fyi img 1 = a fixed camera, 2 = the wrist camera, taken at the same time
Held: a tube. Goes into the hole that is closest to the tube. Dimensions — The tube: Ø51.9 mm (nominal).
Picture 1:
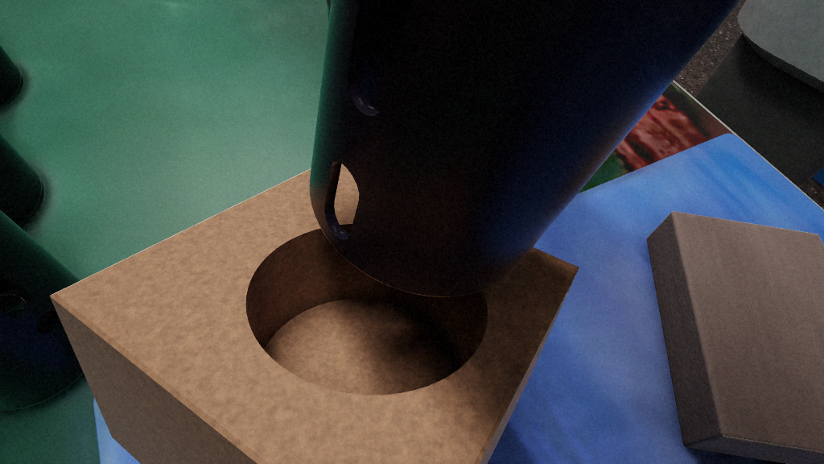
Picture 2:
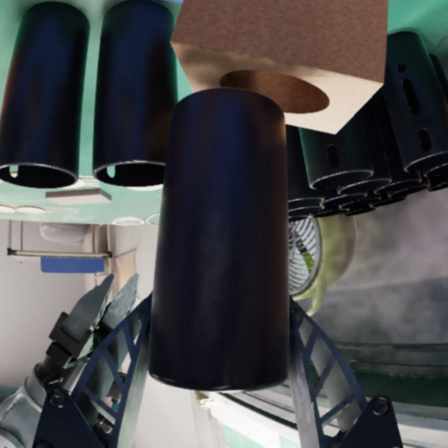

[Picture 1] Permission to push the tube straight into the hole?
No. Swing the tube's tail end 8.5° left and 17.5° away from the camera, pivoting on its leading end. Shift the tube 9 mm left and 16 mm towards the camera. Then push it straight in.
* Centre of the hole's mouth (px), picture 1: (371, 291)
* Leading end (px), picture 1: (423, 197)
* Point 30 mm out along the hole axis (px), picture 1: (384, 172)
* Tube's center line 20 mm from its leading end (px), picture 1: (451, 134)
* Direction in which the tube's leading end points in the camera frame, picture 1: [-0.25, 0.57, 0.78]
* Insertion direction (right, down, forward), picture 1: [-0.13, 0.81, 0.57]
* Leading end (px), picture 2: (228, 119)
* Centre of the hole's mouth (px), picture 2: (274, 94)
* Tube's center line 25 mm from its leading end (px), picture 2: (226, 169)
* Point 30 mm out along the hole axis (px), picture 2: (261, 156)
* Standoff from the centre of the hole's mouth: 16 mm
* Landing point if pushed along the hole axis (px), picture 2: (236, 86)
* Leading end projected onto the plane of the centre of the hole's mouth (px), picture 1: (413, 253)

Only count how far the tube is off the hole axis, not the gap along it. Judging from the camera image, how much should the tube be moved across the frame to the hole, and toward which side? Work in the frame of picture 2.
18 mm toward the right

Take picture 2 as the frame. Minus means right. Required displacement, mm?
-18 mm
